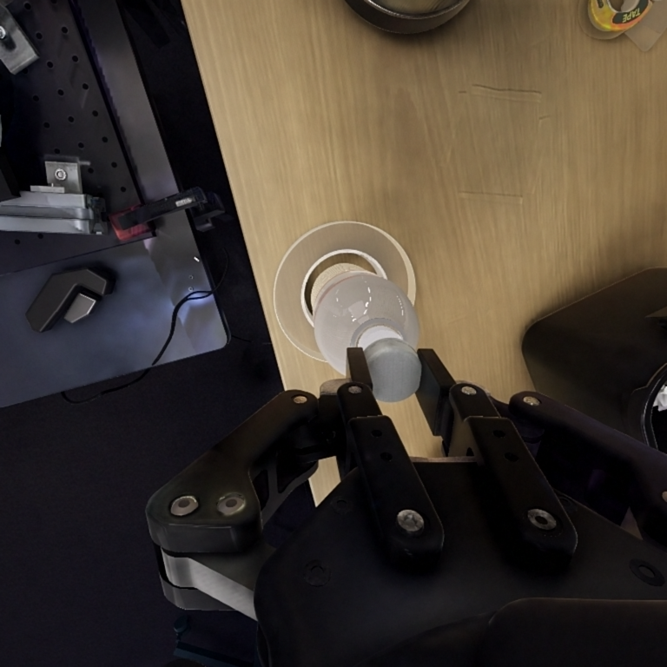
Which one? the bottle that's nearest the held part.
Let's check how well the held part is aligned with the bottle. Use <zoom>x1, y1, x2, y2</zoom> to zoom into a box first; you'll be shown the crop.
<zoom>330, 300, 450, 420</zoom>
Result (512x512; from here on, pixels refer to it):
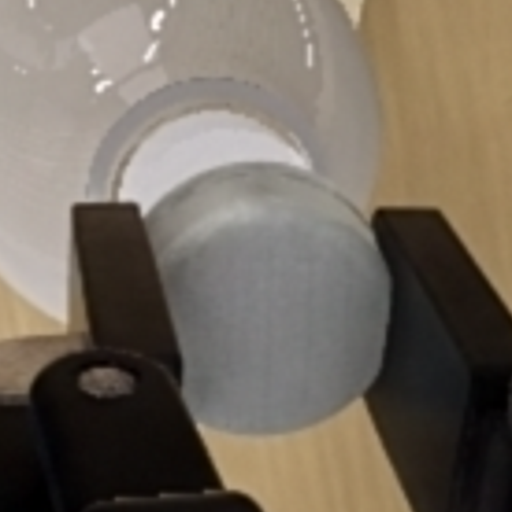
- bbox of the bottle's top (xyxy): [130, 129, 323, 316]
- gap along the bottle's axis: 7 mm
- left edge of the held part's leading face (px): (120, 278)
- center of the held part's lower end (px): (250, 278)

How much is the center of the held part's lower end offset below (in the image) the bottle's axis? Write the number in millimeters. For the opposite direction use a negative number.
4
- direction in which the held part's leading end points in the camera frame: [-0.02, -0.37, 0.93]
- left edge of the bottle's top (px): (128, 227)
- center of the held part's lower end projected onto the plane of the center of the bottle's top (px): (235, 257)
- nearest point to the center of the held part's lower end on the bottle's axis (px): (241, 244)

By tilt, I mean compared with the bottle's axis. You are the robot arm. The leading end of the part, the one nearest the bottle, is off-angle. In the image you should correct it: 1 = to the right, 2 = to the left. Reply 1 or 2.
2

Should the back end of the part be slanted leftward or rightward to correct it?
It should be slanted rightward.
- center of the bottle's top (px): (227, 224)

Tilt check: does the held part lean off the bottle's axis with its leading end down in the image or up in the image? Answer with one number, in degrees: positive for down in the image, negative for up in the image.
-8

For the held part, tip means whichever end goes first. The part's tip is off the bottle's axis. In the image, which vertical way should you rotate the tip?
Down
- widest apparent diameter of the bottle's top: 198 px
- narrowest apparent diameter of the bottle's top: 184 px
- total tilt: 8°
